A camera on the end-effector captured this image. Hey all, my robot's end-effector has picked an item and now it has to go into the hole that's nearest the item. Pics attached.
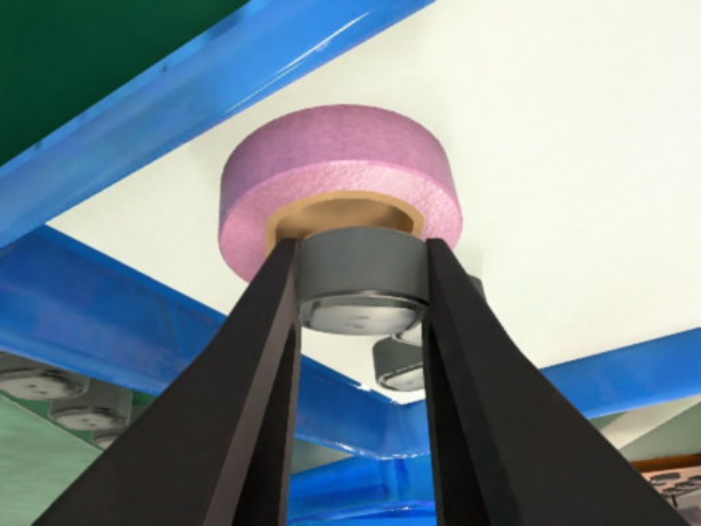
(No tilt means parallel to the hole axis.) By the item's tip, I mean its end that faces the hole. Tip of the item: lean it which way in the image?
Left
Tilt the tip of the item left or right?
Left
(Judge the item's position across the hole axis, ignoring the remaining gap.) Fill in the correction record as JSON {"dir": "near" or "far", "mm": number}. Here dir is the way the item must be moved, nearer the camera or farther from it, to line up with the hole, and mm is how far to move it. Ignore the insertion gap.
{"dir": "far", "mm": 2.2}
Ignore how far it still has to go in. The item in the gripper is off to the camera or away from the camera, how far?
To the camera, 2.2 mm.
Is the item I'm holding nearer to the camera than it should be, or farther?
It's nearer than it should be.
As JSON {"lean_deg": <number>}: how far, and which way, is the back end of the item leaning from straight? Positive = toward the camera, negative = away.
{"lean_deg": -10}
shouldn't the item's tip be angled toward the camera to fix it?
no
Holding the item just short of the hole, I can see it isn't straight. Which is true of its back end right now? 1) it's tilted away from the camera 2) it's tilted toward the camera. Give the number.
1
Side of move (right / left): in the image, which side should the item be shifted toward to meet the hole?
Left
